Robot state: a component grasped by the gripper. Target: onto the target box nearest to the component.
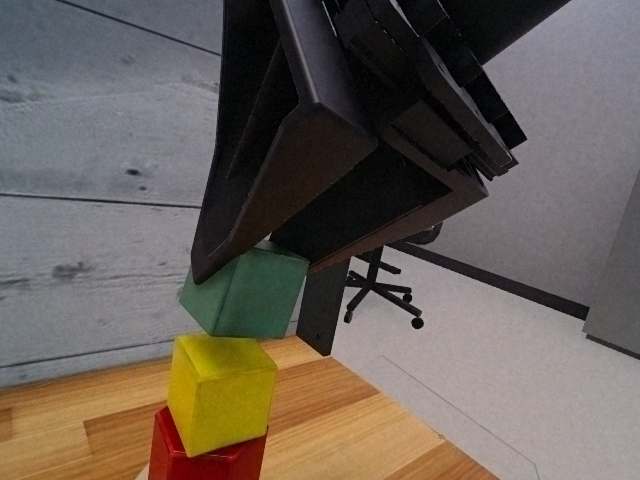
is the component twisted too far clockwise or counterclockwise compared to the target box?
counterclockwise
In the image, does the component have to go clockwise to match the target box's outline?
Yes.
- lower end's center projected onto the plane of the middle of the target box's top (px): [226, 350]
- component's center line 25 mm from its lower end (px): [252, 255]
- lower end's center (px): [230, 321]
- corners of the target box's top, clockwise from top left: [175, 335], [247, 327], [279, 365], [198, 380]
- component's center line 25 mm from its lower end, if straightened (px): [240, 254]
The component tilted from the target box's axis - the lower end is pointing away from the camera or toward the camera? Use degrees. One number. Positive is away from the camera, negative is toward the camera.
-7
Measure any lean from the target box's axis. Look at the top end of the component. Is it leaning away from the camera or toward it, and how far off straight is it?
Away from the camera, 7 degrees
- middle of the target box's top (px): [226, 350]
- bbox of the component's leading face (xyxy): [177, 302, 284, 341]
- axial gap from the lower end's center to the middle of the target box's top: 11.3 mm
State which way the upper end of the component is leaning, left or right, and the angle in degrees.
Right, 10 degrees
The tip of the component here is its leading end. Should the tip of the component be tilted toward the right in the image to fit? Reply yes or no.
yes
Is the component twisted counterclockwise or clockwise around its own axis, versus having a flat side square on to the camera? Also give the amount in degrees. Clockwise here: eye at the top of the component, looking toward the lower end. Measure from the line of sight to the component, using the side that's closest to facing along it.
counterclockwise, 33 degrees
